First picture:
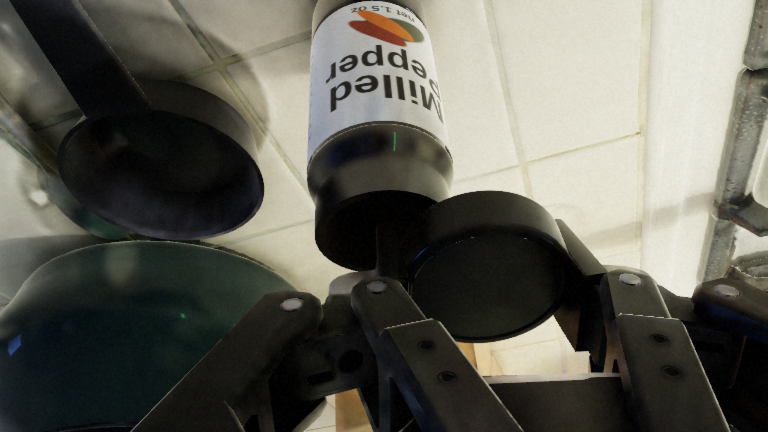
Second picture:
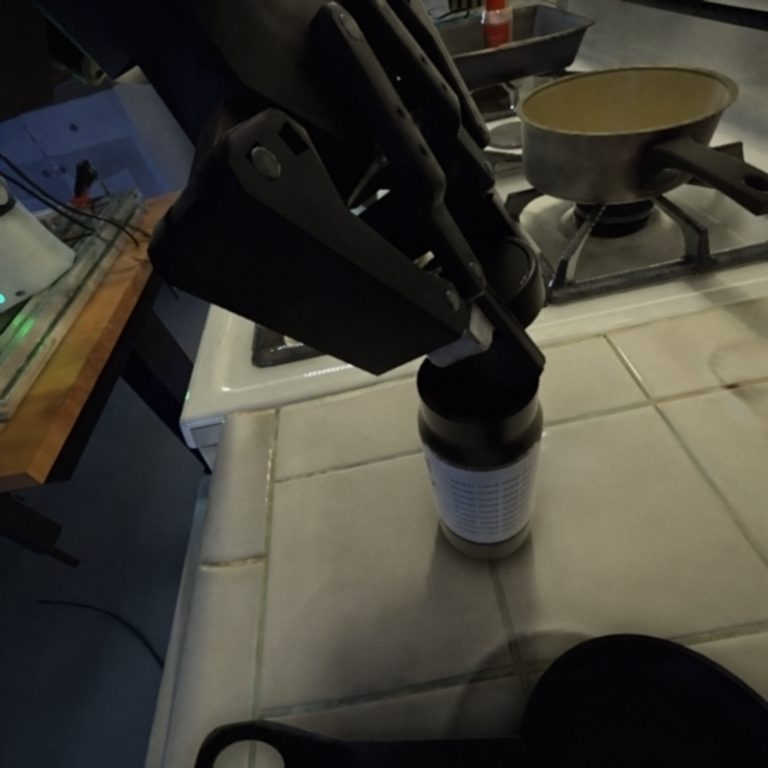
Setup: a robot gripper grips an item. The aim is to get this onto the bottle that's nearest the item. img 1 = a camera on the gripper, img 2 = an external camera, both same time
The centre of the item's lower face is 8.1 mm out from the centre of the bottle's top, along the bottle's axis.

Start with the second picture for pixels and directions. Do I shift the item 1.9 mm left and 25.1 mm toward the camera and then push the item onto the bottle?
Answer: No. Swing the item's tail end 12.1° right, pivoting on its leading end. Then make that move, and slide it straight on.
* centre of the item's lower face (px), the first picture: (478, 253)
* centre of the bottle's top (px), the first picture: (384, 235)
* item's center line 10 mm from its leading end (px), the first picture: (484, 280)
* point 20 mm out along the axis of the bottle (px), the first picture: (389, 297)
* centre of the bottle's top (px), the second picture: (476, 375)
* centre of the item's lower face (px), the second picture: (478, 307)
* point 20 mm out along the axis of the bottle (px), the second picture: (473, 330)
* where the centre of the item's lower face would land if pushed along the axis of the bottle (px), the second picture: (479, 324)
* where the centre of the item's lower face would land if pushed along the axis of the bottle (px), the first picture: (473, 230)
